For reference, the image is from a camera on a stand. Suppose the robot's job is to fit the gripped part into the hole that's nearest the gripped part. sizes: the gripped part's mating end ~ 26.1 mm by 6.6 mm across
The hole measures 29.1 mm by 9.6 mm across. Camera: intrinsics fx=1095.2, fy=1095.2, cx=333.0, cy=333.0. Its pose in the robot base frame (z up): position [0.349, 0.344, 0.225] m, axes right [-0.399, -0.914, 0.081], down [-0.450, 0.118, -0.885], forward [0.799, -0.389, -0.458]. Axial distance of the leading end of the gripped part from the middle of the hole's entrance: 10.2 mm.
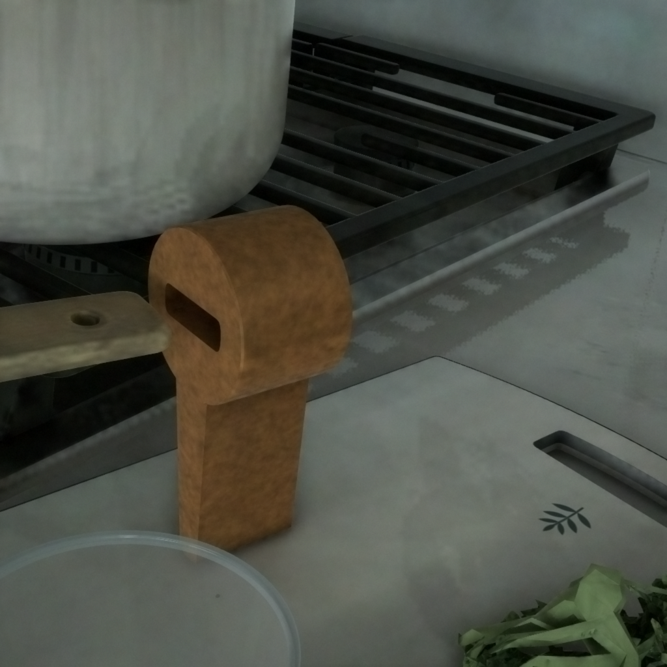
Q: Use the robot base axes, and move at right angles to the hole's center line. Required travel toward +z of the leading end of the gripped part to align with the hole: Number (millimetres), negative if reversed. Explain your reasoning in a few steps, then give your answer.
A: Move toward the bottom of the picture ≈ 1.8 mm, along [-0.49, -0.12, -0.86]
Move further from the camera ≈ 0.1 mm, along [0.84, 0.20, -0.51]
z: 1.8 × -0.86 + 0.1 × -0.51 = -1.6 mm
=> -1.6

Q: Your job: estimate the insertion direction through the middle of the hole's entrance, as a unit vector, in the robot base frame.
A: [0.24, -0.97, 0.00]

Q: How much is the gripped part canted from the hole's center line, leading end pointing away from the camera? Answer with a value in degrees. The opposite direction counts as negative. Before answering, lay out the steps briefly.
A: Leading end at (156, 318)
30 mm back along its center line: (48, 336)
If it were straight, that would be at (50, 343)
The difference has a component of 0.2 px further from the camera
At about 1.44 px/mm, that's 0.2 / 1.44 = 0.1 mm
Its back end leans asin(0.1 / 30) = 0° that way
=> 0

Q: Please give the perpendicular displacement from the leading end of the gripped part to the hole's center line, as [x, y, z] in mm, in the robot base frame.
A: [-0.8, -0.2, -1.6]

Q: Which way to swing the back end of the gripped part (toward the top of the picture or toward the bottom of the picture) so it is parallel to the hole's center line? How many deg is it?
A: down, 4 degrees

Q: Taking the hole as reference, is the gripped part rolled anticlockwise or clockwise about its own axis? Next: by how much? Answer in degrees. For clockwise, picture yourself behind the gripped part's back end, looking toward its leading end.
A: clockwise, 3 degrees

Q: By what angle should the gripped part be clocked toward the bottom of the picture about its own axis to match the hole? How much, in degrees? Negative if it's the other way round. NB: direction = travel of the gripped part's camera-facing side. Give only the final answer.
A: -3
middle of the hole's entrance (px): (191, 316)
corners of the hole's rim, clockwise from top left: (165, 280), (221, 322), (220, 355), (164, 311)
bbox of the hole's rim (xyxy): [164, 280, 221, 355]
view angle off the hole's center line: 62 degrees
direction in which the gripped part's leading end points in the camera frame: [0.81, -0.16, 0.56]
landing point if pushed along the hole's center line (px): (190, 310)
